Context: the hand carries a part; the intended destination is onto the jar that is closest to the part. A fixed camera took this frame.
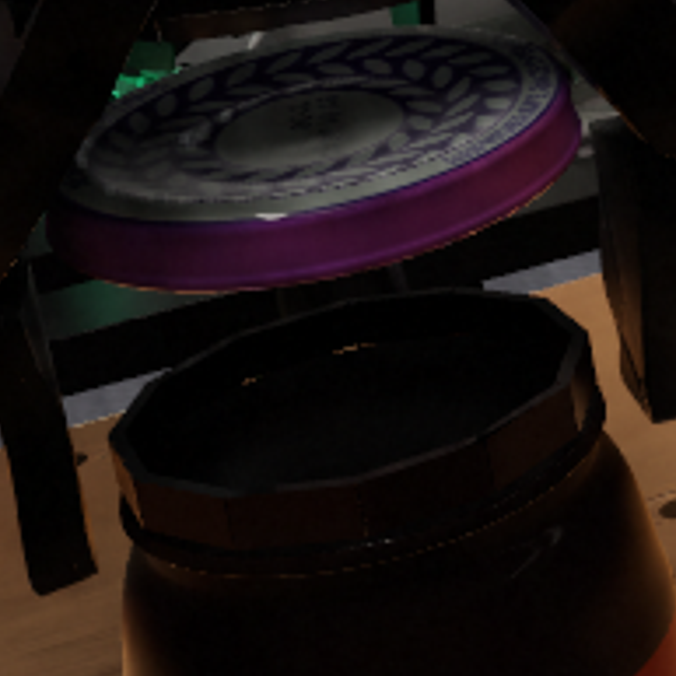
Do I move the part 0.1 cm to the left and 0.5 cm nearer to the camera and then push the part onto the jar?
No. Swing the part's upper end 3° further from the camera, pivoting on its bottom. Then make that move, and push it straight on.

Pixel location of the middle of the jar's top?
(350, 382)

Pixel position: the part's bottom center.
(317, 175)

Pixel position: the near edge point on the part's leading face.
(339, 278)

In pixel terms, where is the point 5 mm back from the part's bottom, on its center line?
(310, 138)

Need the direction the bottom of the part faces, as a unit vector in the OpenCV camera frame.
[0.13, 0.95, 0.27]

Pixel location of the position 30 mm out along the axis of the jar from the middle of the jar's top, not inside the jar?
(304, 157)

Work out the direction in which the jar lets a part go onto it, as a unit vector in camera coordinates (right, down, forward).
[0.16, 0.96, 0.22]

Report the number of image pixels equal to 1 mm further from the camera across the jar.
3.0

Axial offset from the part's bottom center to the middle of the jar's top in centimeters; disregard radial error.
2.6 cm

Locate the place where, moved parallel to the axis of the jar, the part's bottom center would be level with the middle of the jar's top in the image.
(357, 364)

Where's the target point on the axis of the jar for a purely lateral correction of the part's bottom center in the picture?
(311, 189)

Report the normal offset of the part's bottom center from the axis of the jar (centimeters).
0.5 cm
